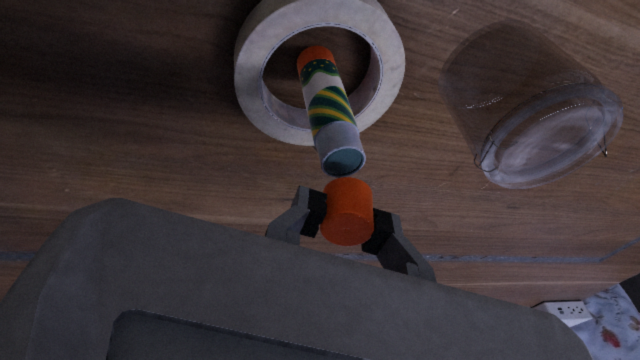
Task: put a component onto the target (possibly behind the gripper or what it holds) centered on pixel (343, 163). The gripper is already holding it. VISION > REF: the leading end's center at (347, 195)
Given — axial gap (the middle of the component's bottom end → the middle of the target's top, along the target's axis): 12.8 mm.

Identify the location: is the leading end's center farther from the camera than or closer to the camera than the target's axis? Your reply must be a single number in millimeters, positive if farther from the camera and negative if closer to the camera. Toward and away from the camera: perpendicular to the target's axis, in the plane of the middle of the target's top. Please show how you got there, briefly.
Leading end at (347, 195), target at (343, 163)
Gap along the axis ≈ 12.8 mm
Pushed straight on, it lands at (342, 177)
Its miss has a component of 13.1 px farther from the camera
Scale that way ≈ 1.17 px/mm
Offset = 13.1 / 1.17 = 11.2 mm
Final answer: 11.2
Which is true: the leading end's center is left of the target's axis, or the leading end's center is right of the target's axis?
Left
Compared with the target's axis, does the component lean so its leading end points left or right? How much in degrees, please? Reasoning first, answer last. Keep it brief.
Leading end at (347, 195)
20 mm back along its center line: (346, 224)
If it were straight, that would be at (355, 226)
The difference has a component of 8.1 px left
At about 2.01 px/mm, that's 8.1 / 2.01 = 4.0 mm
Its rear end leans asin(4.0 / 20) = 12° that way, so its leading end points right
Final answer: Right, 12°
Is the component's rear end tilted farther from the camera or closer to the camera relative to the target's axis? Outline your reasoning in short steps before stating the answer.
Leading end at (347, 195)
20 mm back along its center line: (346, 224)
If it were straight, that would be at (355, 226)
The difference has a component of 3.6 px closer to the camera
At about 1.03 px/mm, that's 3.6 / 1.03 = 3.5 mm
Its rear end leans asin(3.5 / 20) = 10° that way, so its leading end points farther from the camera
Final answer: Closer
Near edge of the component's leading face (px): (343, 177)
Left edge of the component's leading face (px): (323, 198)
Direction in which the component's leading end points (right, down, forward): [0.07, -0.68, 0.73]
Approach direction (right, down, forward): [-0.17, -0.76, 0.63]
